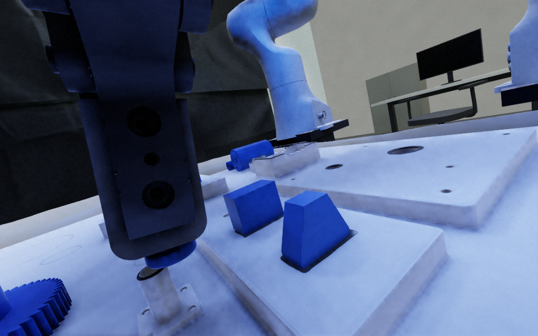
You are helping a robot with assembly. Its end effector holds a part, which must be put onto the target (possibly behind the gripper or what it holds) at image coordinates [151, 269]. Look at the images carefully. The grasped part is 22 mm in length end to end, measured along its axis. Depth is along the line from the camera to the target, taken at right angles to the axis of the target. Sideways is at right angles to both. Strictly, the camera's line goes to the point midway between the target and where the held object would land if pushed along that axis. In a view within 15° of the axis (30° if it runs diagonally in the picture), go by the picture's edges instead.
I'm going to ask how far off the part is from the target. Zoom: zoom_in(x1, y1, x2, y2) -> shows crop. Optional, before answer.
zoom_in(100, 190, 240, 330)
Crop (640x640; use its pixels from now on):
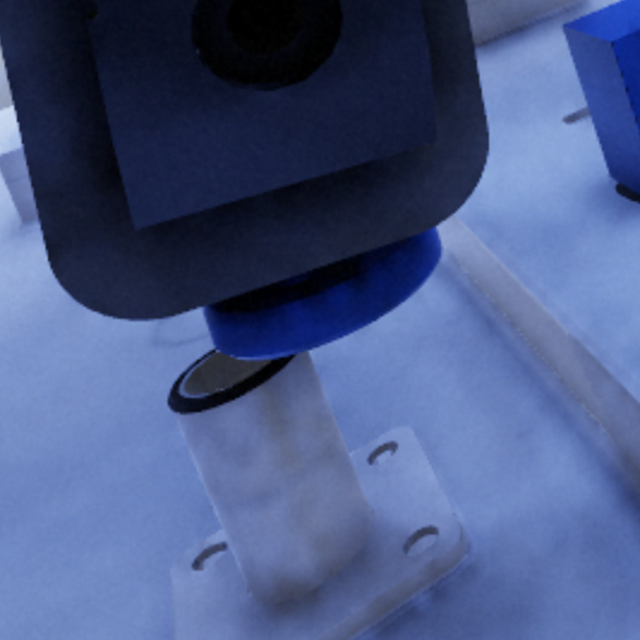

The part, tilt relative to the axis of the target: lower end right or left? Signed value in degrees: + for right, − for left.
-3

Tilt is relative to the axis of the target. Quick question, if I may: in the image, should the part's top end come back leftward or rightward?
It should come back 3° leftward.

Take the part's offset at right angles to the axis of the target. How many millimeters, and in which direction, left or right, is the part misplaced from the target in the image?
6.7 mm, right
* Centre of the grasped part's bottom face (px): (334, 295)
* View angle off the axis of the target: 67°
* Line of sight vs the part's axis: 68°
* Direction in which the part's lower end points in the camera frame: [0.21, 0.97, 0.14]
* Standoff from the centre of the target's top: 2.0 mm
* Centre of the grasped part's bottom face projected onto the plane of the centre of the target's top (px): (344, 321)
